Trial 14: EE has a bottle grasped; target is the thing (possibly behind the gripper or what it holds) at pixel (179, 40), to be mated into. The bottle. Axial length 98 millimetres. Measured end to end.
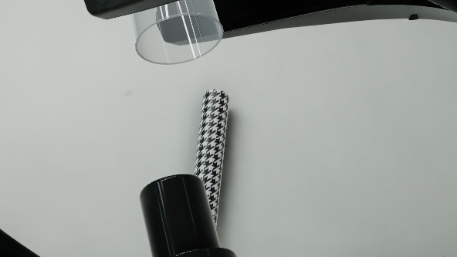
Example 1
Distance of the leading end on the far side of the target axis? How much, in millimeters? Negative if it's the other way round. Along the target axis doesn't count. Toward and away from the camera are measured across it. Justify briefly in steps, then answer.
Leading end at [170, 187], target at [179, 40]
Gap along the axis ≈ 34.1 mm
Pushed straight in, it lands at [145, 69]
Its miss has a component of 20.6 px away from the camera
Scale that way ≈ 2.04 px/mm
Offset = 20.6 / 2.04 = 10.1 mm
Answer: 10.1
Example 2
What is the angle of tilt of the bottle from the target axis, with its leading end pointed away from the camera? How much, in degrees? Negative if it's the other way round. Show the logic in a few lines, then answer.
If it were straight, the bottle would be seen about 66° from end-on
It's seen about 67° from end-on
Its back end leans 67 - 66 = 1° away from the camera, so its leading end points toward the camera
Answer: -1
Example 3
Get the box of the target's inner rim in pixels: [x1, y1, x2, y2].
[138, 15, 221, 63]
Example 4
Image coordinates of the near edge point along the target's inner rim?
[175, 17]
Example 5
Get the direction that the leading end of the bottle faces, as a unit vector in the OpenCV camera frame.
[-0.22, -0.85, 0.48]
